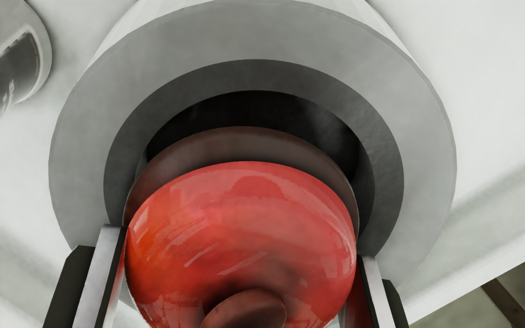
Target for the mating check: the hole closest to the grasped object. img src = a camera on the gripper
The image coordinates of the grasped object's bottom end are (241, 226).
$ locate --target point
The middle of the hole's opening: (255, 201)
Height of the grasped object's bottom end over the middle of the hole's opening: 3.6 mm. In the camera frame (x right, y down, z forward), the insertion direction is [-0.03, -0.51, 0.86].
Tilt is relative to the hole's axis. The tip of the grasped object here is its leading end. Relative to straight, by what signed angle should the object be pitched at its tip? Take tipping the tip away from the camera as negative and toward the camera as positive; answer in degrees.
-2°
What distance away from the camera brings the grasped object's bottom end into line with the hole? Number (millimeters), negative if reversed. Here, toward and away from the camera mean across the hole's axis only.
-7
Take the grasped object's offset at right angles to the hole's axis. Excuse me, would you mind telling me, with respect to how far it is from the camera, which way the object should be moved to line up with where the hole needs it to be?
Nearer the camera
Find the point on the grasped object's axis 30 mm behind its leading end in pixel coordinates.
(242, 298)
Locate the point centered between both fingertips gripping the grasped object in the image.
(238, 239)
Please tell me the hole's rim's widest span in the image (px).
241 px
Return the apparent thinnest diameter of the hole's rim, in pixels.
199 px
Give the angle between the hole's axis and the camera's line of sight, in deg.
35°
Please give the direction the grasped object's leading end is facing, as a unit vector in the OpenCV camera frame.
[-0.04, -0.55, 0.83]
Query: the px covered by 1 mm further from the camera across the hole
2.6
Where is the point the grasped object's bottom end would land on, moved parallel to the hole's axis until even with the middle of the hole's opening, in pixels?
(241, 219)
